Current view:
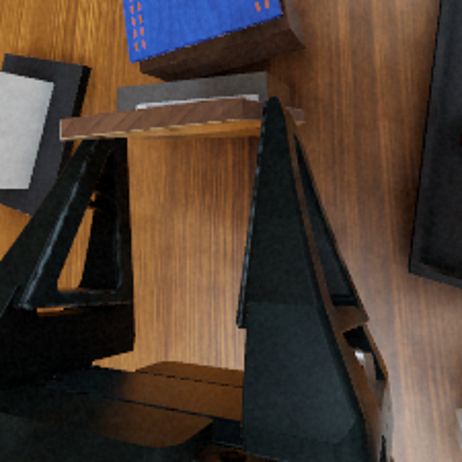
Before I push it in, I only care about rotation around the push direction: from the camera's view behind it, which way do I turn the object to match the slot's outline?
Clockwise
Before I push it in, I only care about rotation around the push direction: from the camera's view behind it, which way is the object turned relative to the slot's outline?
Counterclockwise
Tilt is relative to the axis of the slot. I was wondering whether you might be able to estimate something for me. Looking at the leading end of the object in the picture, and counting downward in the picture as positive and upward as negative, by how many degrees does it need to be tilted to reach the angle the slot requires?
+4°
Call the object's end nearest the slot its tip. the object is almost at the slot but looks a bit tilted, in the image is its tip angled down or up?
its tip is angled up.
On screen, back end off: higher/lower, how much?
Lower, 4°
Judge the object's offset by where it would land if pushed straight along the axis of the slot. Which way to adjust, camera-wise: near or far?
Far.
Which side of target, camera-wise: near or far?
Near.
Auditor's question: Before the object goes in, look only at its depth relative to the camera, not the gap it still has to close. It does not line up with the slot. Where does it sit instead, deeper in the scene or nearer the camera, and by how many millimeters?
Nearer the camera, 32.4 mm
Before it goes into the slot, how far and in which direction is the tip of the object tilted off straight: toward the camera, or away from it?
2° away from the camera
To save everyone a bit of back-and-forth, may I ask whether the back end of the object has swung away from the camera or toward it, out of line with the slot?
Toward
